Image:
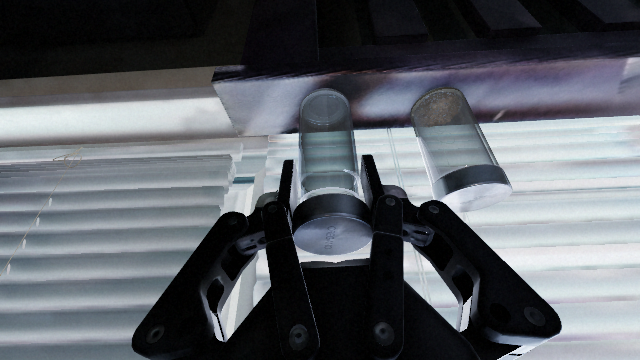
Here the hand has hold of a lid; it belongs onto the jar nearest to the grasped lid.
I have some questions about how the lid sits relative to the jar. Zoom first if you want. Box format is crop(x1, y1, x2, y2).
crop(270, 130, 390, 250)
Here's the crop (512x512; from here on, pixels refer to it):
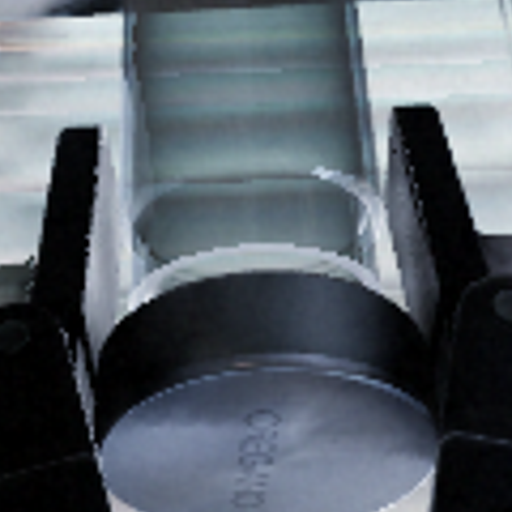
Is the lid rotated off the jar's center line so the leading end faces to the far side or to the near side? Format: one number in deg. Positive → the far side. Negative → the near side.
11
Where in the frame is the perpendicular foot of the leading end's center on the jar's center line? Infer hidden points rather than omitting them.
(260, 404)
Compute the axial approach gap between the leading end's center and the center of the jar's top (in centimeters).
1.6 cm
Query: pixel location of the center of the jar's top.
(255, 305)
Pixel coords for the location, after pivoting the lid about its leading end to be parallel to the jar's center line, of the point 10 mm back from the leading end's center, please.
(266, 443)
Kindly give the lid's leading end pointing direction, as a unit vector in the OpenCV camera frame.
[-0.02, -0.74, 0.67]
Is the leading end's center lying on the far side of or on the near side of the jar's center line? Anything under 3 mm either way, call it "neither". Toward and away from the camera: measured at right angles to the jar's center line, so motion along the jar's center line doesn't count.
near side
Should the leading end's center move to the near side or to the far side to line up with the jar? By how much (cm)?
far side, 1.3 cm
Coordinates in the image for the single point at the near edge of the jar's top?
(251, 243)
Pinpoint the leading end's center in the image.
(262, 371)
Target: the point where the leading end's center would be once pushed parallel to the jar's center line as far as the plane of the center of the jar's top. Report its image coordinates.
(256, 266)
